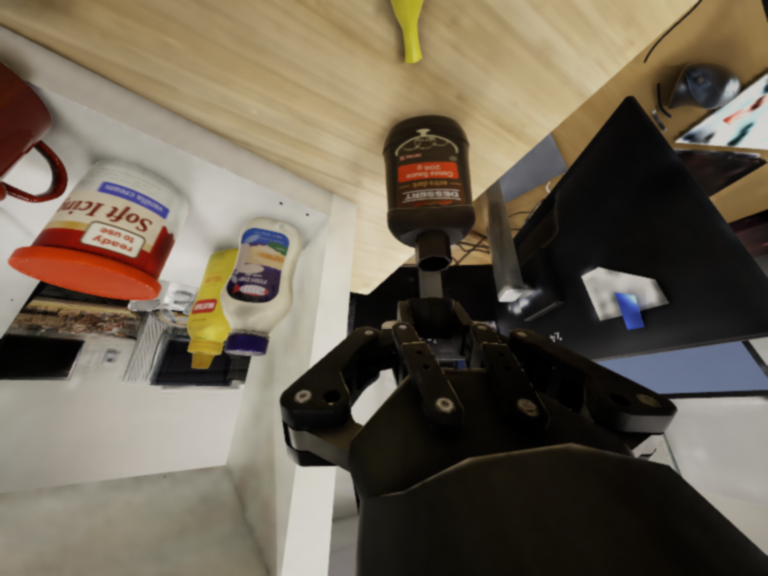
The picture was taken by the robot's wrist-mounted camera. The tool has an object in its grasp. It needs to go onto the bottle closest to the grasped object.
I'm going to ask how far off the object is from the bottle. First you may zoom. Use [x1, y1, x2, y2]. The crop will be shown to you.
[360, 230, 510, 380]
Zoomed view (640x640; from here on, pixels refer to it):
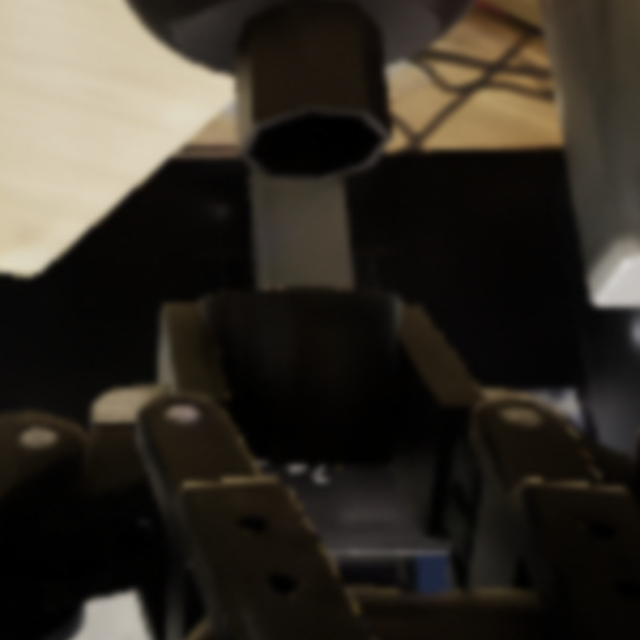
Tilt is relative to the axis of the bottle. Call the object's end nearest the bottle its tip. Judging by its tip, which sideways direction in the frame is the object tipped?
Right
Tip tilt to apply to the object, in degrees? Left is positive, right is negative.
+2°
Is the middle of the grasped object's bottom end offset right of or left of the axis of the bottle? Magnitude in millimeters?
4.6 mm left
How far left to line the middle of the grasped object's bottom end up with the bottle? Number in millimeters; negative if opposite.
-4.6
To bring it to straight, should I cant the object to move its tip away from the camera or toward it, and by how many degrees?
Tip away from the camera, 14°
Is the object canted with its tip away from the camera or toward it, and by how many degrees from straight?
Tip toward the camera, 14°
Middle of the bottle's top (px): [314, 146]
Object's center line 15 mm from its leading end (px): [299, 392]
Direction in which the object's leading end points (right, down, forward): [0.01, -0.98, 0.18]
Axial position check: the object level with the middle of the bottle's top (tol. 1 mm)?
No
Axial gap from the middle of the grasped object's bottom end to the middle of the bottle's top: 28.1 mm
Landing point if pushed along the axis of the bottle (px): [287, 149]
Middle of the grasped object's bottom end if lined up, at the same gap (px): [325, 297]
